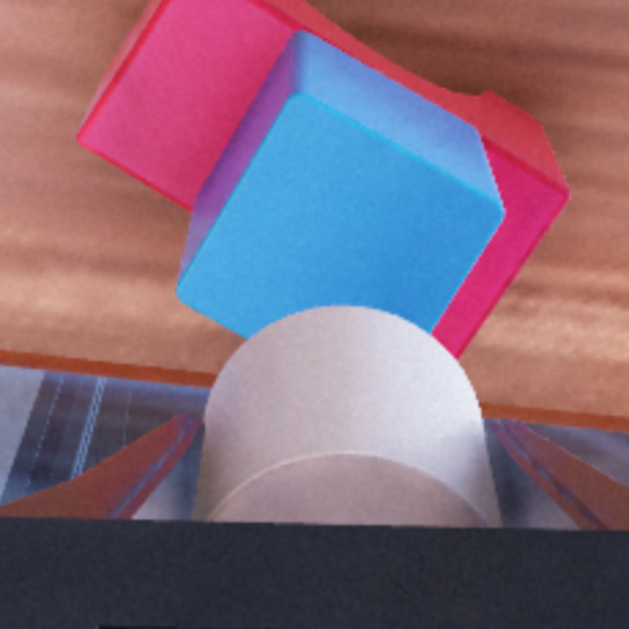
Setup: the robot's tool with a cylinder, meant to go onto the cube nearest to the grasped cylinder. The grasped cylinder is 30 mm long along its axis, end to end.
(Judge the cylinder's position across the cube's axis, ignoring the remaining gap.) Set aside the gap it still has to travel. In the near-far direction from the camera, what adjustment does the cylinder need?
Move it nearer the camera.
